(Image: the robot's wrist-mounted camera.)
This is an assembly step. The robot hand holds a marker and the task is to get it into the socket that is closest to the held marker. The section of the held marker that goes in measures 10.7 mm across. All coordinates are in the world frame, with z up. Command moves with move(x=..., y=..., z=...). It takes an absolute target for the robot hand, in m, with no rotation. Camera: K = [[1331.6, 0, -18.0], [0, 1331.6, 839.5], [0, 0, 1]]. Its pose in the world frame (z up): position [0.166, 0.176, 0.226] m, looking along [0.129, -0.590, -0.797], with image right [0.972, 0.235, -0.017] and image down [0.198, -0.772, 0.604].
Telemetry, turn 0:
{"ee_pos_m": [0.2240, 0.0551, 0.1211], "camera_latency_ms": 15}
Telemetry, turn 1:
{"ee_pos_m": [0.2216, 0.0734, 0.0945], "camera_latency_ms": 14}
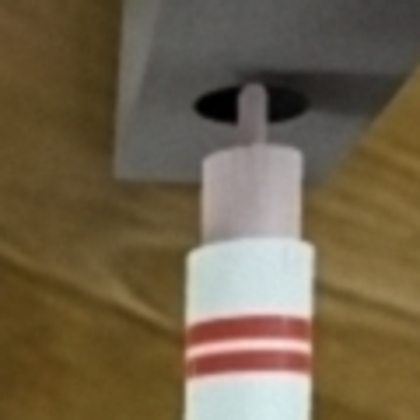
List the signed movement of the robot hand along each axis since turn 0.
[-0.0024, 0.0183, -0.0266]

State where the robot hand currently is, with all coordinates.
[0.2216, 0.0734, 0.0945]

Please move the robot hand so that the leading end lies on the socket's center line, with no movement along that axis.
move(x=0.2234, y=0.0706, z=0.0880)
